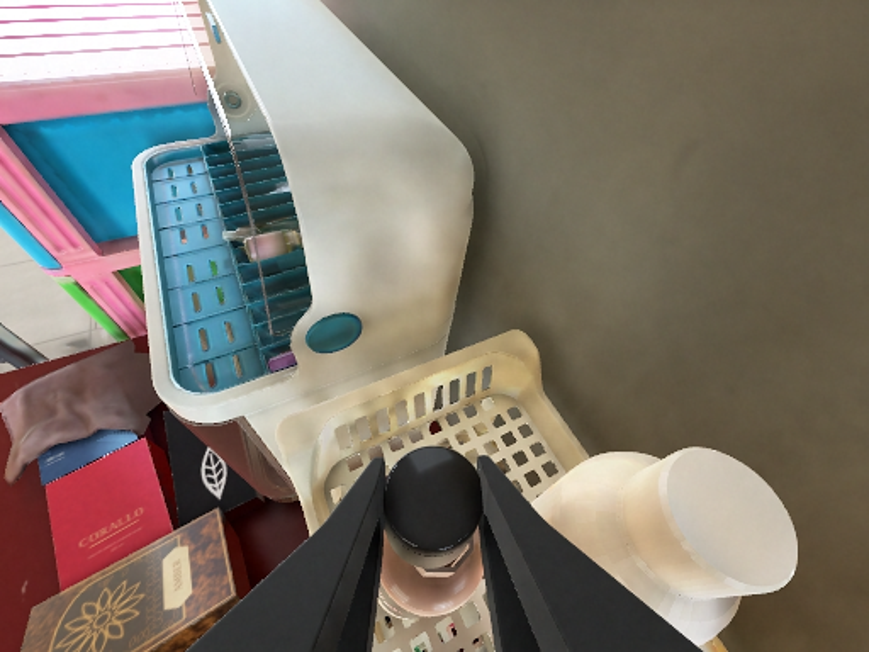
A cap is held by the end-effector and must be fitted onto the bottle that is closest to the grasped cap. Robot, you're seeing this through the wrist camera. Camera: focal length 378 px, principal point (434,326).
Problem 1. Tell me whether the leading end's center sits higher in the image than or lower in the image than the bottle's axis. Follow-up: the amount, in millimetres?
higher, 3.2 mm

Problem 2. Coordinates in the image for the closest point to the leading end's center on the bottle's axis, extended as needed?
(443,528)

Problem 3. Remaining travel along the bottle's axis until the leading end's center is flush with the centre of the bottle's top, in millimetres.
Hard to tell from nearly end-on: probably 4 to 19 mm. A look from the side would help.

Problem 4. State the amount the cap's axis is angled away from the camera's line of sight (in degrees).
14.6°

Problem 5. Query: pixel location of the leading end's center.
(429,515)

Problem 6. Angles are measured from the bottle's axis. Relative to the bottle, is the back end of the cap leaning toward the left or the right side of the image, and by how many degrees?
Toward the left side, 4.0 degrees

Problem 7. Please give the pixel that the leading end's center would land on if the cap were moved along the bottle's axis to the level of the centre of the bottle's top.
(427,521)

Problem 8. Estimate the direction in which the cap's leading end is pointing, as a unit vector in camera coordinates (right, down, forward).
[-0.02, 0.66, 0.75]

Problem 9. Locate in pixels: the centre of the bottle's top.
(440,533)

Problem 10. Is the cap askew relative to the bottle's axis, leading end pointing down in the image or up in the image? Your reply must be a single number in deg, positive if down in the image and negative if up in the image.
4.1

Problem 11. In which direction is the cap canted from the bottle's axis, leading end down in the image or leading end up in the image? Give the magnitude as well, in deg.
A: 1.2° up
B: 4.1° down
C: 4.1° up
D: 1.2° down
B

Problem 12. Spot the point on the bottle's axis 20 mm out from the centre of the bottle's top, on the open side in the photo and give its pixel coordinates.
(448,520)
